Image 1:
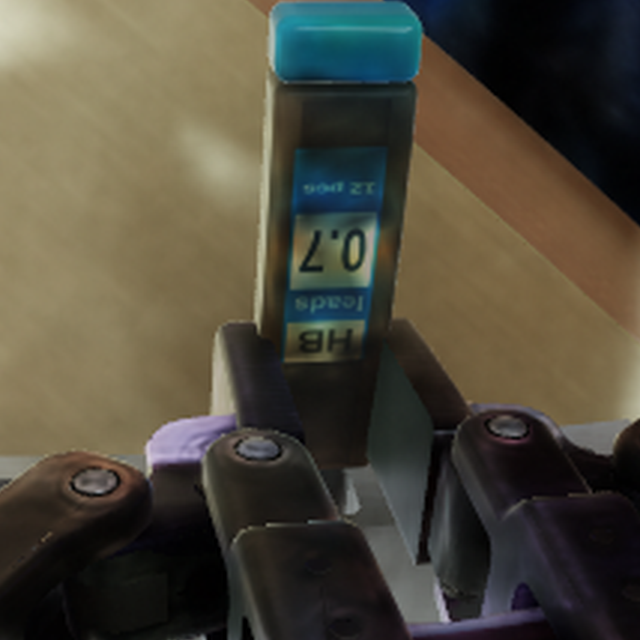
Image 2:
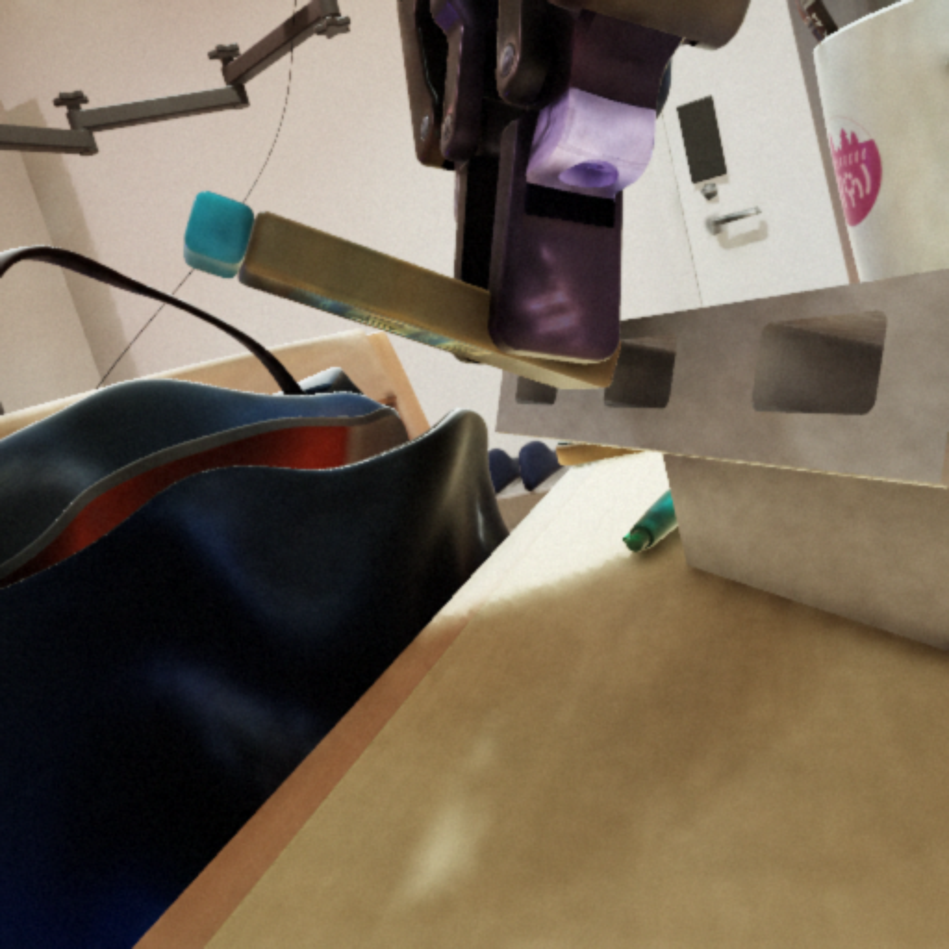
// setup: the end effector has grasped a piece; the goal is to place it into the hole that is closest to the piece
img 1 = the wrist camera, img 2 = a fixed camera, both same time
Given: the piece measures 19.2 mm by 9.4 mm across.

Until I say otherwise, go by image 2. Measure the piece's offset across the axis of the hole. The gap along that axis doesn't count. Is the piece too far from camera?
Yes
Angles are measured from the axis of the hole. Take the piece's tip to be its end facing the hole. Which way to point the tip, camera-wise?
Away from the camera.
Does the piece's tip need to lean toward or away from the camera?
It needs to lean away from the camera.
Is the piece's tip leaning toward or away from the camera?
It's leaning toward the camera.
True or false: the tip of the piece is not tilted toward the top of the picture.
True
